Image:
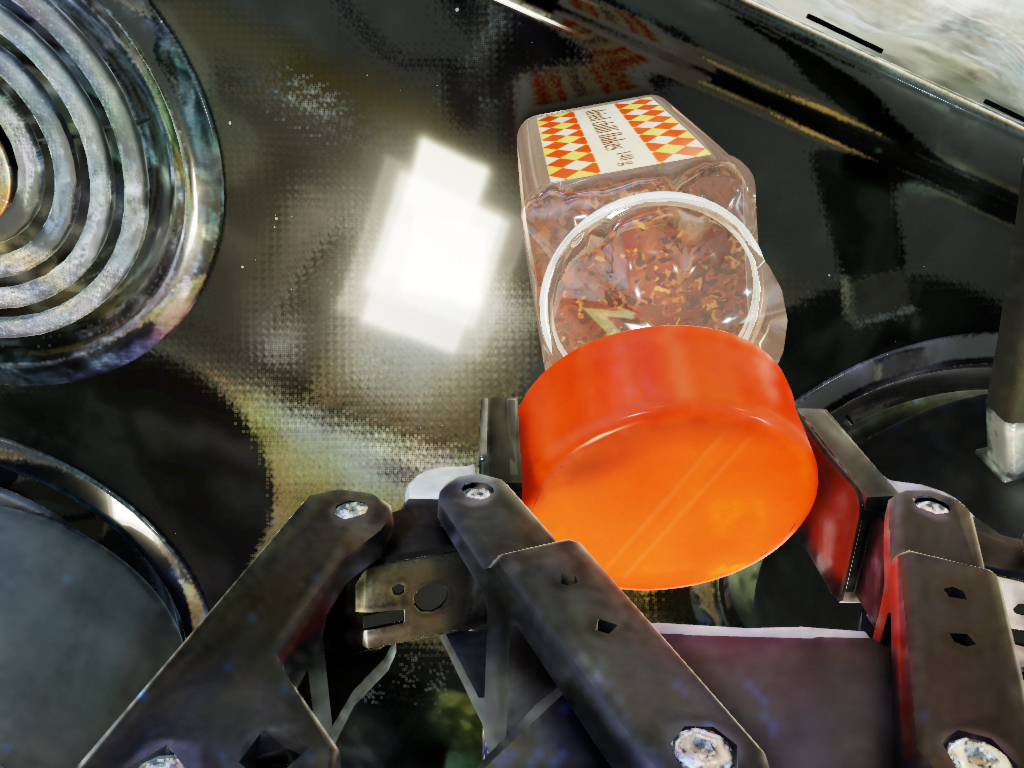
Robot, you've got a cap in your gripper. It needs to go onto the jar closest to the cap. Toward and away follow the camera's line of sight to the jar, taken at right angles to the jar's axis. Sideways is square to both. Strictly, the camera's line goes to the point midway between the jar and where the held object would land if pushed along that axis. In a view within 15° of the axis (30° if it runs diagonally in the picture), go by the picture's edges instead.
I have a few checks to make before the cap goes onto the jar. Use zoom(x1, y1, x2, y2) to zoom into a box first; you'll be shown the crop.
zoom(410, 140, 890, 620)
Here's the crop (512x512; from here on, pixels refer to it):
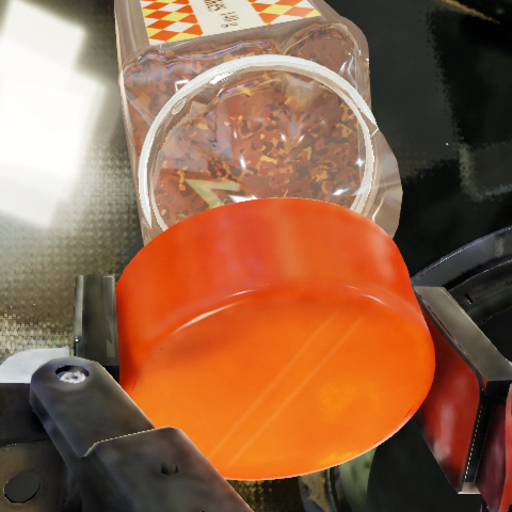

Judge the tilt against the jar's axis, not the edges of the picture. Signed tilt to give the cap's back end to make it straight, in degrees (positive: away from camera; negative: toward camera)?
-16°

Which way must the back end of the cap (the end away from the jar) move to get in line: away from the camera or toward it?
Toward it

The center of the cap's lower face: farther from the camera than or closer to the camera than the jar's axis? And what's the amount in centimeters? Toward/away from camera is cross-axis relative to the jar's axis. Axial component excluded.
0.94 cm farther
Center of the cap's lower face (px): (256, 307)
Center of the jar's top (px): (276, 214)
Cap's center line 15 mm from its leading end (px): (269, 368)
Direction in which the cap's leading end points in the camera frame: [-0.03, -0.69, 0.73]
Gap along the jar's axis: 1.59 cm
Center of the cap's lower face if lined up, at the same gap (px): (292, 249)
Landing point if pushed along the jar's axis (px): (244, 268)
